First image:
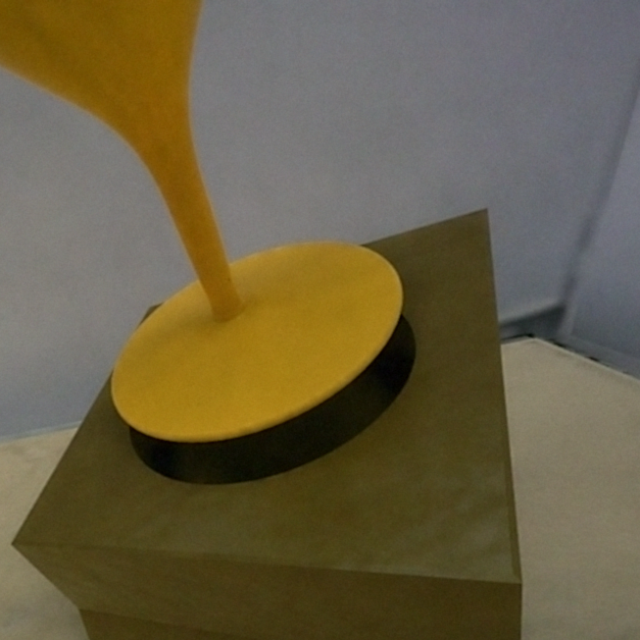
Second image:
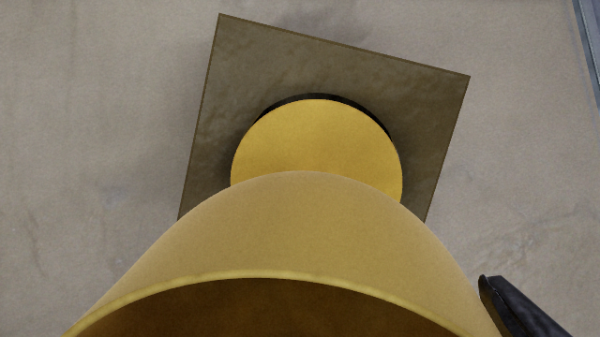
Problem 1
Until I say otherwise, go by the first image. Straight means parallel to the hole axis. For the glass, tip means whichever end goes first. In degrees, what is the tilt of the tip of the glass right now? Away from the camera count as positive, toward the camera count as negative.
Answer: +3.6°
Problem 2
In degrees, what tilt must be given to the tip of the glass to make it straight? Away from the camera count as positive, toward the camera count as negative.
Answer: -3.6°
